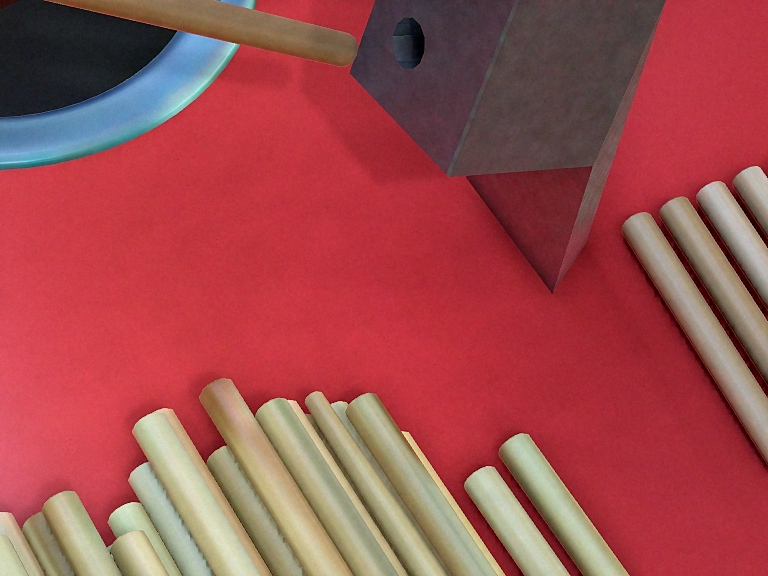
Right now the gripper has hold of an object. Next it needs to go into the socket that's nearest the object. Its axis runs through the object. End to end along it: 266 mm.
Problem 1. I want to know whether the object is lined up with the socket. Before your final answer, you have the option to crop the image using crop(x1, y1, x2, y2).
crop(170, 0, 460, 290)
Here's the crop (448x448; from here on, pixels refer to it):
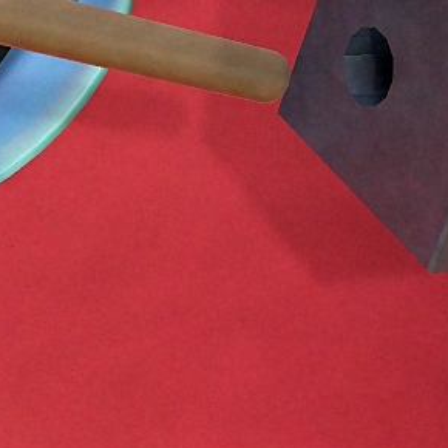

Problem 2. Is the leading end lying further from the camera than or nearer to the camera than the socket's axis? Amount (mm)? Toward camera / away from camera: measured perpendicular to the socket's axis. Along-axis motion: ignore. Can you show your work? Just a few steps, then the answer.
Leading end at [270, 77], socket at [368, 67]
Gap along the axis ≈ 8.7 mm
Pushed straight in, it lands at [325, 76]
Its miss has a component of 43.4 px further from the camera
Scale that way ≈ 4.89 px/mm
Offset = 43.4 / 4.89 = 8.9 mm
Answer: Further, 8.9 mm

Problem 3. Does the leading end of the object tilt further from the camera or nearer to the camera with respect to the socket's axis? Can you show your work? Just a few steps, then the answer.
If it were straight, the object would be seen about 53° from end-on
It's seen about 35° from end-on
Its rear end leans 53 - 35 = 18° nearer to the camera, so its leading end points further from the camera
Answer: Further

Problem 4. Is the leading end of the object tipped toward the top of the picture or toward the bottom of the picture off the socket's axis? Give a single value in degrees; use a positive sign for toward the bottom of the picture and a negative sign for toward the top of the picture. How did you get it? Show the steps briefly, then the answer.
Leading end at [270, 77]
30 mm back along its center line: [126, 43]
If it were straight, that would be at [69, 83]
The difference has a component of 38.1 px toward the top of the picture
At about 8.49 px/mm, that's 38.1 / 8.49 = 4.5 mm
Its rear end leans asin(4.5 / 30) = 9° that way, so its leading end points toward the bottom of the picture
Answer: 9
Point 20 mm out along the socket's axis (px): [238, 70]
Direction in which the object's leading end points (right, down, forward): [0.55, 0.04, 0.83]
